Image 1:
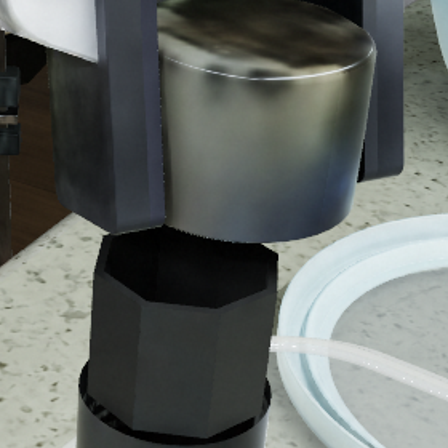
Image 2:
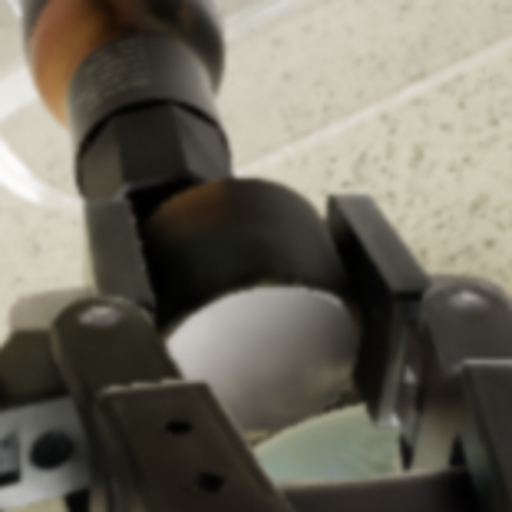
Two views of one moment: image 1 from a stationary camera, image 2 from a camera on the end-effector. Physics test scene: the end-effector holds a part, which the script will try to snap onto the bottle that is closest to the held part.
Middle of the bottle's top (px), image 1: (187, 262)
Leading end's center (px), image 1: (236, 189)
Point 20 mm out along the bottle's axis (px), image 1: (199, 138)
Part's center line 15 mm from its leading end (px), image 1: (247, 95)
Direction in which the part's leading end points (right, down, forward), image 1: [-0.06, 0.86, 0.51]
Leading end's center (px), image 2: (229, 260)
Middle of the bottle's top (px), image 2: (169, 239)
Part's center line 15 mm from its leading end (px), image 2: (245, 322)
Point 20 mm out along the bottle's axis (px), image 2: (185, 317)
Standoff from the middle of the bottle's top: 9.4 mm
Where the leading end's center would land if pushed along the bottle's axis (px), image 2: (219, 226)
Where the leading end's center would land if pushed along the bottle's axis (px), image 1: (230, 245)
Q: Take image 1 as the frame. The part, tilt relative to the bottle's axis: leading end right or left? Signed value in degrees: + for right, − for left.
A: 0
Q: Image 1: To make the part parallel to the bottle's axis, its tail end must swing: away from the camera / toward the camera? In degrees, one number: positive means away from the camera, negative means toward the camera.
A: 0
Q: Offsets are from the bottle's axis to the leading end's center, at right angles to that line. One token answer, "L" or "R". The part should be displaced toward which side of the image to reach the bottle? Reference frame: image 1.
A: L
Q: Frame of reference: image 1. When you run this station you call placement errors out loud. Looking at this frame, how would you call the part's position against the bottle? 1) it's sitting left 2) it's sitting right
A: 2
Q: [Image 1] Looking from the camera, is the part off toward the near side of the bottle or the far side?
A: Far side
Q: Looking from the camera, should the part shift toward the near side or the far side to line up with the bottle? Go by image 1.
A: Near side
